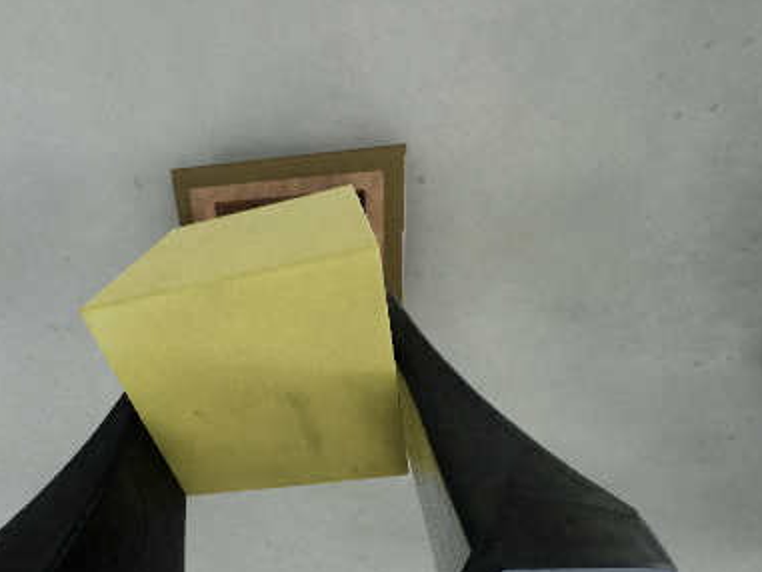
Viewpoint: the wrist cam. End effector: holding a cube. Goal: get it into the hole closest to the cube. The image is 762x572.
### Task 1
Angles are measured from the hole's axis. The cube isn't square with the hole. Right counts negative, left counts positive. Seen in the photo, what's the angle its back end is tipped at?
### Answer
-5°
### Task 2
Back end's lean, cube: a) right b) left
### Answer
a
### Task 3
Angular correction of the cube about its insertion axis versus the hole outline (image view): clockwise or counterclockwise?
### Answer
clockwise
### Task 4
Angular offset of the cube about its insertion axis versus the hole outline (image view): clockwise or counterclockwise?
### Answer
counterclockwise
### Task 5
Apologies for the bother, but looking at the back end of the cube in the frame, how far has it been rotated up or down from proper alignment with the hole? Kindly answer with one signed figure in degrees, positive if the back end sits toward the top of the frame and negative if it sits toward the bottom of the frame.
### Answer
-10°
